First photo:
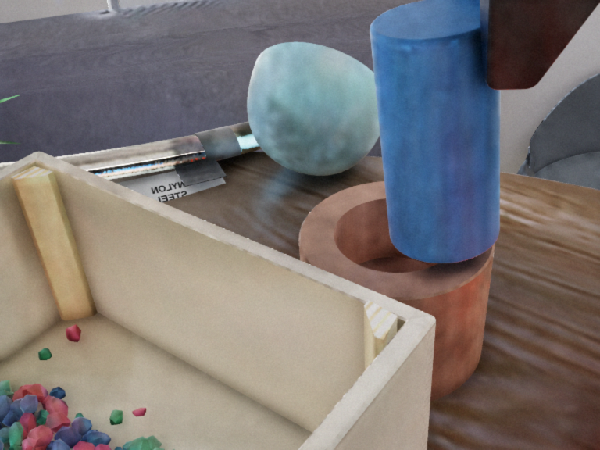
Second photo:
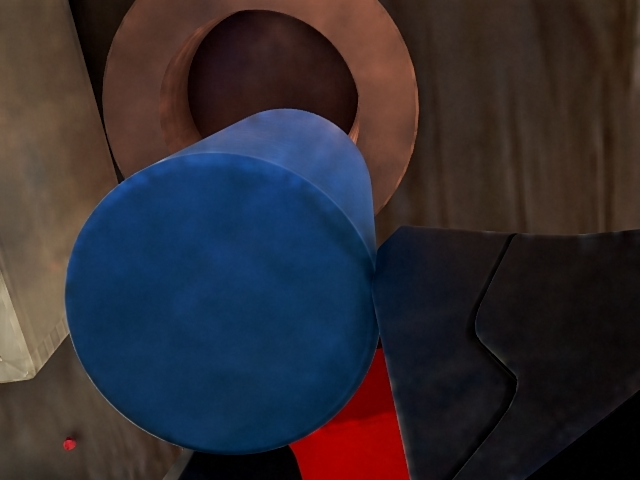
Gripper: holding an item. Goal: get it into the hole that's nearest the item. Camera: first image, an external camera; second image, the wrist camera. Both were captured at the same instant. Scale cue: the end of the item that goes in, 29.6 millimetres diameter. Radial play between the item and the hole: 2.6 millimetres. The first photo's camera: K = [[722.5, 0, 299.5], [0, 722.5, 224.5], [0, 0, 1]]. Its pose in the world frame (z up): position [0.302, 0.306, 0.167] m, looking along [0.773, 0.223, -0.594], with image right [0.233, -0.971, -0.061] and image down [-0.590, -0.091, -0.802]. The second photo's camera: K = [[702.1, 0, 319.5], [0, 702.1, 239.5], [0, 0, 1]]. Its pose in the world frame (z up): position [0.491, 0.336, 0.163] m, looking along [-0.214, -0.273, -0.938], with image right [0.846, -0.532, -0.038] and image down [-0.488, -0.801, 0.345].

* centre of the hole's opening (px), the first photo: (395, 232)
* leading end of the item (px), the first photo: (443, 232)
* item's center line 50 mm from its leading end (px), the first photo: (434, 58)
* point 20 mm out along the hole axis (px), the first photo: (396, 173)
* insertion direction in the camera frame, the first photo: [0.06, 0.80, 0.59]
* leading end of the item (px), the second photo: (286, 194)
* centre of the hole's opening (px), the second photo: (259, 115)
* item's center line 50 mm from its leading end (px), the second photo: (236, 279)
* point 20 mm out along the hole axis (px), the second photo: (242, 140)
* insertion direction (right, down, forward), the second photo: [0.04, -0.35, 0.94]
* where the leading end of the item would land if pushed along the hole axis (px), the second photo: (288, 188)
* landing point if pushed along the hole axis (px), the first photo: (443, 243)
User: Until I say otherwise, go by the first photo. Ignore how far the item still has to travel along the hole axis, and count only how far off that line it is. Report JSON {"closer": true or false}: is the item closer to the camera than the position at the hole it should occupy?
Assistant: {"closer": true}
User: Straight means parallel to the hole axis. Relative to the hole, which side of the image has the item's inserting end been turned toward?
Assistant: Right
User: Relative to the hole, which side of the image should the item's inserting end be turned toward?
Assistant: Left
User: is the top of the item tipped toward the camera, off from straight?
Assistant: no
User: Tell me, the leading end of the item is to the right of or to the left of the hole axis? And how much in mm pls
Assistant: right, 13 mm
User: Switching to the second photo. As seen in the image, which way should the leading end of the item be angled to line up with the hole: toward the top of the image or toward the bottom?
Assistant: top
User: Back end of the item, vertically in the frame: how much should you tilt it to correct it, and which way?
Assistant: 6°, down
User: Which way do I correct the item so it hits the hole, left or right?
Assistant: left
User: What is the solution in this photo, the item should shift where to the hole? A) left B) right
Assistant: A
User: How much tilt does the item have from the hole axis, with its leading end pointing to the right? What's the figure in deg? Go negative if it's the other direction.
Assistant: 1
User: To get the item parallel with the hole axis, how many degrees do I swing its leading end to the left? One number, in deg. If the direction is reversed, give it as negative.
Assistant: 1
